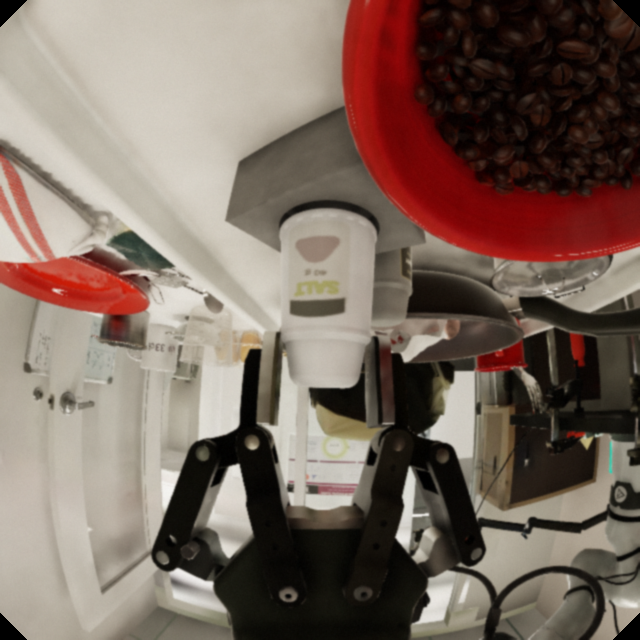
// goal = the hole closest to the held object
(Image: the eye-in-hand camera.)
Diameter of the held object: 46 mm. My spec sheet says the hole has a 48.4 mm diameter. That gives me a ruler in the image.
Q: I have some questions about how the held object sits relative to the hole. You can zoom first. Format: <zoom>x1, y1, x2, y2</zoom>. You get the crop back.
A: <zoom>150, 80, 500, 430</zoom>
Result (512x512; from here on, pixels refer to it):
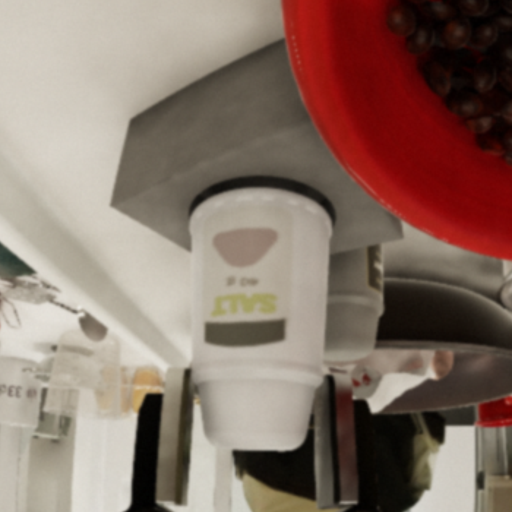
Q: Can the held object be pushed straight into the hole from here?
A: Yes. It's lined up and straight, so push it straight in.
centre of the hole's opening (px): (262, 219)
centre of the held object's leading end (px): (260, 226)
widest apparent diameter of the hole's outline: 147 px
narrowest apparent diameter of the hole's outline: 77 px
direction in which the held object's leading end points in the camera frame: [0.03, -0.97, 0.23]
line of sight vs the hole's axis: 58 degrees
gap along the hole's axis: 2.7 mm
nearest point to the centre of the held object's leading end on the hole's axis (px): (262, 226)
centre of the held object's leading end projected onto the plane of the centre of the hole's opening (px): (261, 219)
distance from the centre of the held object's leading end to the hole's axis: 0.5 mm
